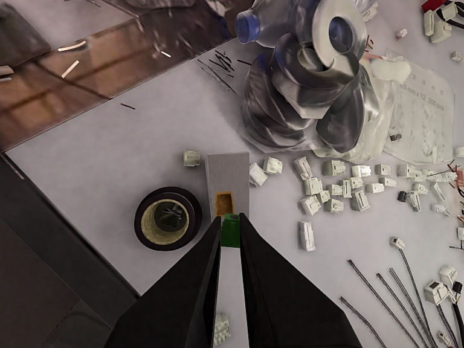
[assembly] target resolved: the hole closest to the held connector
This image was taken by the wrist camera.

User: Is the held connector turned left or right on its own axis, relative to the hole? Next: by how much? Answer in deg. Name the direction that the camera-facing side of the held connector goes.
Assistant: right, 9 degrees
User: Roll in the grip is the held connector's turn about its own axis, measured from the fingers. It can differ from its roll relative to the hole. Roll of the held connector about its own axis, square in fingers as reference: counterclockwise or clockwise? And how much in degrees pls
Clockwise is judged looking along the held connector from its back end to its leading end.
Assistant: clockwise, 8 degrees
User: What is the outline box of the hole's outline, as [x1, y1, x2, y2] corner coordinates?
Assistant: [216, 193, 232, 215]
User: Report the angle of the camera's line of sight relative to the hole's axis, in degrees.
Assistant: 26 degrees
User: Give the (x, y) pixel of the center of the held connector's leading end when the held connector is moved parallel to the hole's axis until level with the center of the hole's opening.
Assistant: (227, 204)
